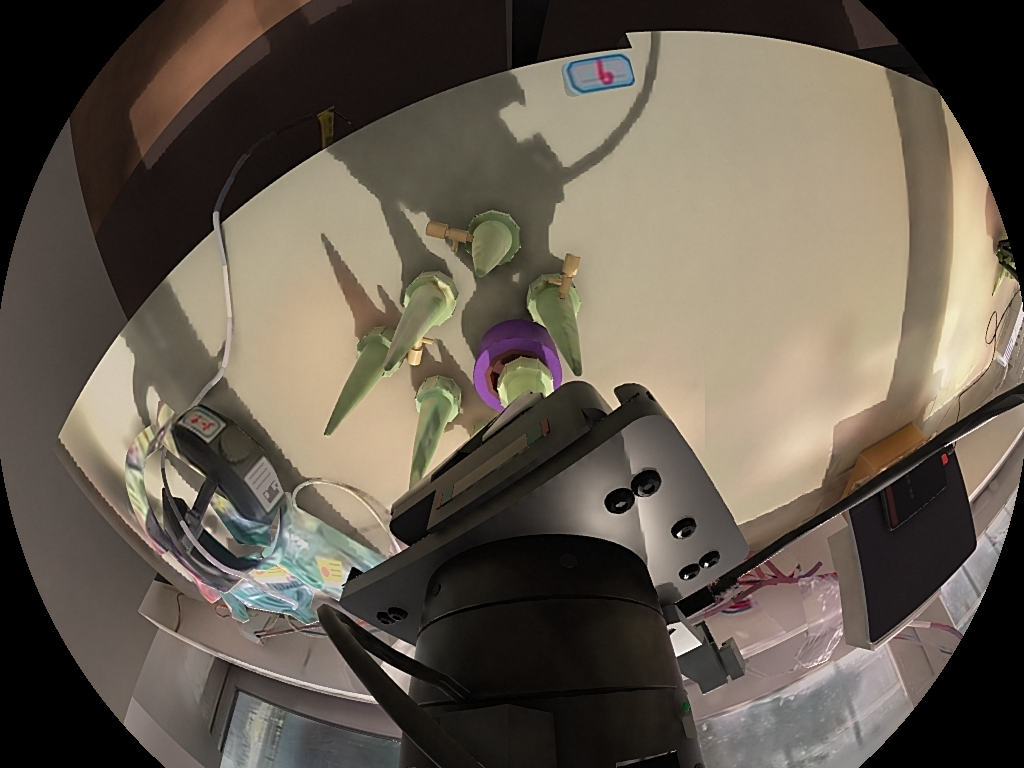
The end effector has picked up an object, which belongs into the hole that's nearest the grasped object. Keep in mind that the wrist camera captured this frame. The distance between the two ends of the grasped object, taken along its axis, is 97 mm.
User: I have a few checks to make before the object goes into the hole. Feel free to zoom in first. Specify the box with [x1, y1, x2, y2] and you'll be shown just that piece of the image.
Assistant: [470, 330, 590, 450]
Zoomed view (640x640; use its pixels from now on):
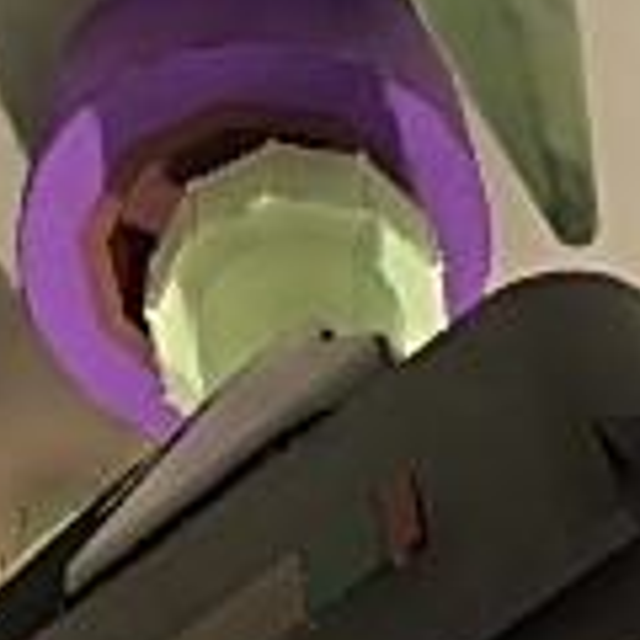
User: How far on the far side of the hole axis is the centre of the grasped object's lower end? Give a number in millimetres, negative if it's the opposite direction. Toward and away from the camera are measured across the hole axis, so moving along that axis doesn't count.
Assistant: 0.0
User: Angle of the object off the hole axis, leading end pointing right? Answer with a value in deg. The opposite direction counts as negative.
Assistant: 0
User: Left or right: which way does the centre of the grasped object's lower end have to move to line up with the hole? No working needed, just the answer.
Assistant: left
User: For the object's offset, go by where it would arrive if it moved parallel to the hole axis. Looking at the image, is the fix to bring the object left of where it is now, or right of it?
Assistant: The fix is to bring it left.
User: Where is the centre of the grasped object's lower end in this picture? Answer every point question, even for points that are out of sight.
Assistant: [295, 276]
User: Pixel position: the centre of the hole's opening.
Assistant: [254, 258]
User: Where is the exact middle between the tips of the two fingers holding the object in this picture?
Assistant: [293, 447]
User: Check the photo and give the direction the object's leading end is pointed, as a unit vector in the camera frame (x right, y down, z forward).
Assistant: [0.01, -0.39, 0.92]
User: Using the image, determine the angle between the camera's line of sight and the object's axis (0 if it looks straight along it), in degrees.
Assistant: 23
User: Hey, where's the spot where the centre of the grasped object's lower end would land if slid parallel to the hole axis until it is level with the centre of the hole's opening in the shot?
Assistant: [294, 256]
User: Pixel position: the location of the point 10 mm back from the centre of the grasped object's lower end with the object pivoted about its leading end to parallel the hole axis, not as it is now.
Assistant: [299, 325]
